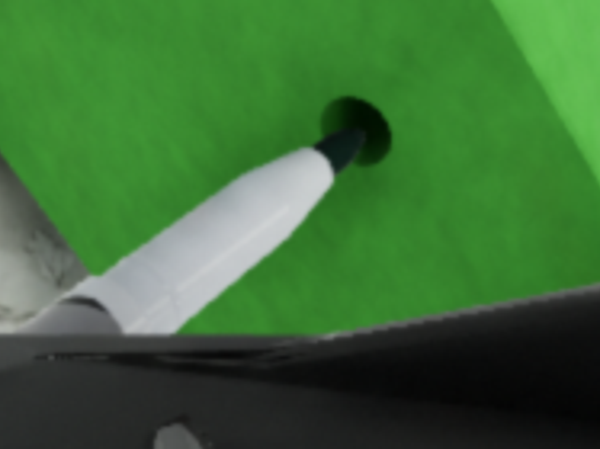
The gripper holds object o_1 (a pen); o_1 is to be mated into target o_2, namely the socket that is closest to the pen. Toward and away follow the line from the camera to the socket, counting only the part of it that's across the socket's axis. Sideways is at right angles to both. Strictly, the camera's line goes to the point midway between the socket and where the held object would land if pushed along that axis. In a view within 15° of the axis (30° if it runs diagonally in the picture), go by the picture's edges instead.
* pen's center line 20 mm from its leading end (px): x=250, y=217
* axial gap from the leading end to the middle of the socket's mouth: 4 mm
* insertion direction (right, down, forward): [0.52, -0.57, 0.64]
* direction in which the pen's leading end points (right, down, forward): [0.68, -0.54, 0.50]
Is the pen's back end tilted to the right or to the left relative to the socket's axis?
left
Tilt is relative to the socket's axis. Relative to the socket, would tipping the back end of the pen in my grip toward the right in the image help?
Yes
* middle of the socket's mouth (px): x=355, y=131
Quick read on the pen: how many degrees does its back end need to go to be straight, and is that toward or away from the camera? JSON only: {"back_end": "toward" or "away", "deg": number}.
{"back_end": "toward", "deg": 9.1}
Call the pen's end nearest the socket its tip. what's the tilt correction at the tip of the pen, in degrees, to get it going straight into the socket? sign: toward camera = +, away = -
-9.1°
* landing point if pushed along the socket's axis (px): x=375, y=115
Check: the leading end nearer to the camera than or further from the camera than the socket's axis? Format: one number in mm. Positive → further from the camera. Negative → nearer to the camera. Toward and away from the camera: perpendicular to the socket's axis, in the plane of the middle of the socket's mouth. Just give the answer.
-4
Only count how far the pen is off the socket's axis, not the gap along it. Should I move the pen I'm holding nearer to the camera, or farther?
I should move it farther.
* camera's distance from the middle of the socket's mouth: 14.2 cm
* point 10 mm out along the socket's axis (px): x=319, y=172
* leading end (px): x=360, y=132
